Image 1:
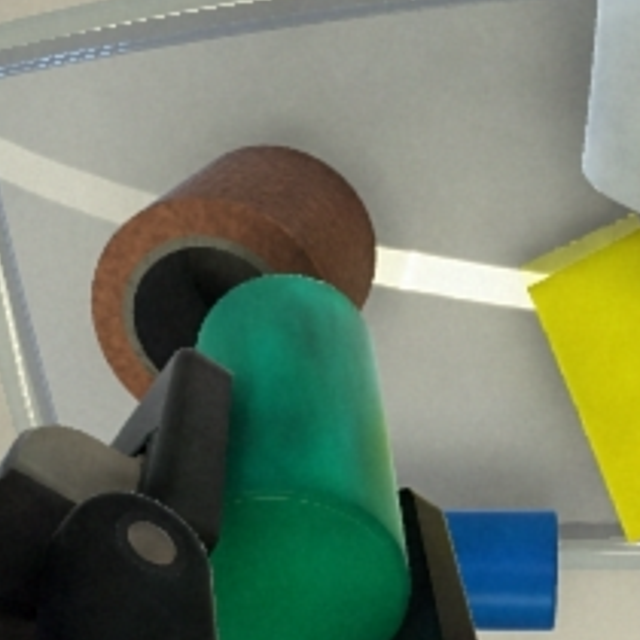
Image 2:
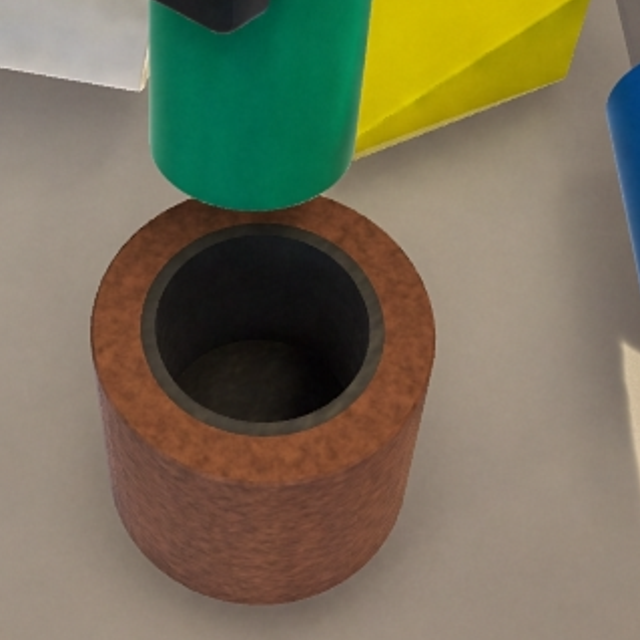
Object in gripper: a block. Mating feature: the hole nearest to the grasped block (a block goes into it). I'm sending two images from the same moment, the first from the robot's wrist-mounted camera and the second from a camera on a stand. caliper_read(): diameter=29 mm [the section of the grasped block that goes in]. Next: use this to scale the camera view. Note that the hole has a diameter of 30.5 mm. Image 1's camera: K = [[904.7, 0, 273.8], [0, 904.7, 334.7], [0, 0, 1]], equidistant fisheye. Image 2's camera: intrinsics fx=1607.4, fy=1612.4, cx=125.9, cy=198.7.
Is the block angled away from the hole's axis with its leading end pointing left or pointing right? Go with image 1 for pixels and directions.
Left
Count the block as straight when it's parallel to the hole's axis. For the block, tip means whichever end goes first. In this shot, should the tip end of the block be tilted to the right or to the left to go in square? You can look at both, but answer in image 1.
It should be tilted to the right.
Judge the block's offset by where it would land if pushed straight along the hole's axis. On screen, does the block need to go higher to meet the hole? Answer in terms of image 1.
No
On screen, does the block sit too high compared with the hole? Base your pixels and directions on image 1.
Yes
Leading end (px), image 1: (285, 355)
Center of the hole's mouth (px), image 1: (208, 324)
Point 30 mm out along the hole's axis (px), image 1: (147, 398)
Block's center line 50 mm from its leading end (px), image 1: (284, 541)
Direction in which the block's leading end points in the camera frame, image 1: [0.01, -0.40, 0.91]
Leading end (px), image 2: (251, 146)
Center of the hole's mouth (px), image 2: (261, 325)
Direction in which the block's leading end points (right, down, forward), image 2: [0.02, 0.75, 0.66]
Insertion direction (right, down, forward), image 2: [0.05, 0.56, 0.82]
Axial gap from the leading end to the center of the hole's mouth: 16.6 mm
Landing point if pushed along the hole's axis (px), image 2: (250, 212)
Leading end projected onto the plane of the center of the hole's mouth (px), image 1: (308, 316)
